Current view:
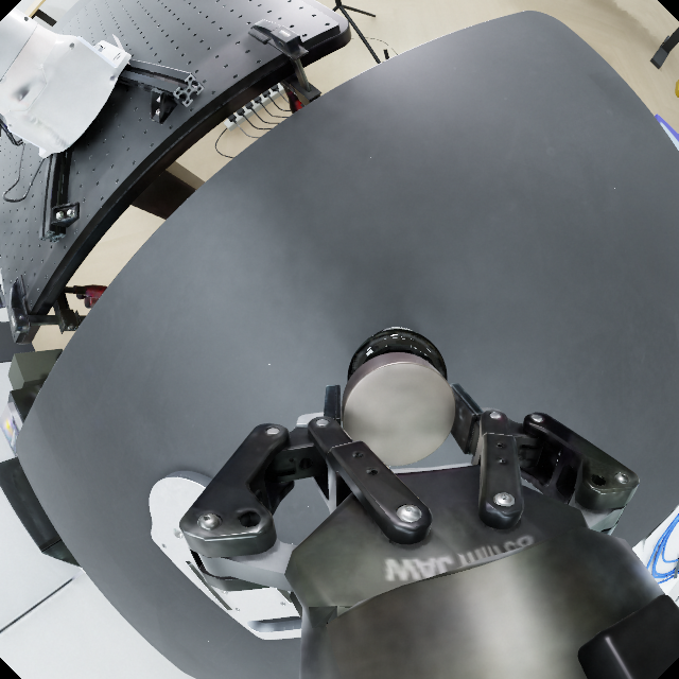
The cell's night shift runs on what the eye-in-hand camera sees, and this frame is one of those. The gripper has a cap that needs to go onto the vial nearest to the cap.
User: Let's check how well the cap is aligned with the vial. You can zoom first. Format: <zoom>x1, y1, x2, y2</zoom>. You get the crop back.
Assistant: <zoom>330, 300, 530, 500</zoom>
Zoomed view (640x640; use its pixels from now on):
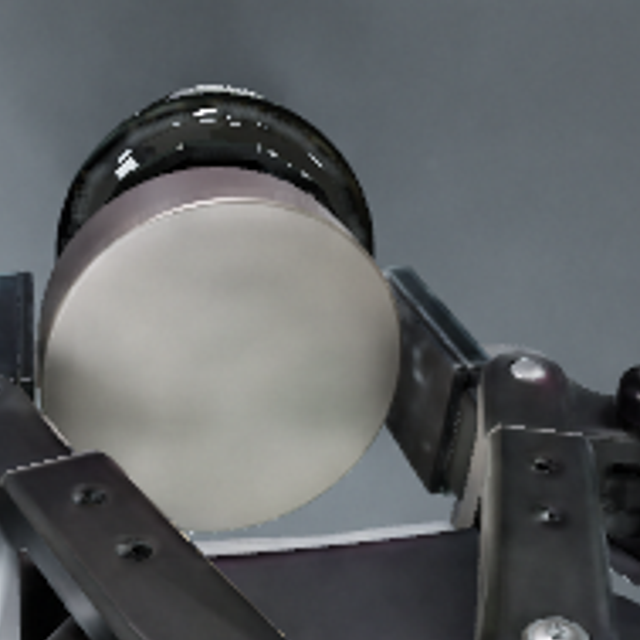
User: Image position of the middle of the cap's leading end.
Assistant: [206, 330]
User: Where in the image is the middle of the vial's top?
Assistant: [217, 285]
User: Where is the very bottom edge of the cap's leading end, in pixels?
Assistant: [196, 474]
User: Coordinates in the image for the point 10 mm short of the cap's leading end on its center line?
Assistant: [217, 356]
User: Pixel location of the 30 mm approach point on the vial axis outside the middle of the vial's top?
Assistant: [219, 329]
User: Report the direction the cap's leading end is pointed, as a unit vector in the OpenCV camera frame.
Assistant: [-0.01, -0.21, 0.98]
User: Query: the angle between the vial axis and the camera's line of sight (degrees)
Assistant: 11.8
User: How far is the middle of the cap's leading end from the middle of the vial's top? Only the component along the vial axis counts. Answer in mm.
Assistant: Unclear when looking along the axis: about 0 to 17 mm. A look from the side would help.
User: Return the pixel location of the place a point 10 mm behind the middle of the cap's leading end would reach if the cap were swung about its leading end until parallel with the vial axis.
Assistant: [206, 346]
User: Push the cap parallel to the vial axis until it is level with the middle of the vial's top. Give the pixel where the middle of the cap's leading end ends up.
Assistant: [206, 315]
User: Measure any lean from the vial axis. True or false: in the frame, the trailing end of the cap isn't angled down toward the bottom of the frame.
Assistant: False
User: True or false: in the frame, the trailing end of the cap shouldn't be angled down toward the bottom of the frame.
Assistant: True
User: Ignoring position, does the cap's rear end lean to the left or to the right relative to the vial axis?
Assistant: right
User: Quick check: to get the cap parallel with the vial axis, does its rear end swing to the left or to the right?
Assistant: left
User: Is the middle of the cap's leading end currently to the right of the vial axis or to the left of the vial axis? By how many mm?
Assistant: 1.6 mm left
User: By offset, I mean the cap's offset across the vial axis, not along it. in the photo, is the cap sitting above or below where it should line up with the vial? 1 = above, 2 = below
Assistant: 2
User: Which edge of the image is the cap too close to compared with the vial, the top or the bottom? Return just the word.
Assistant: bottom
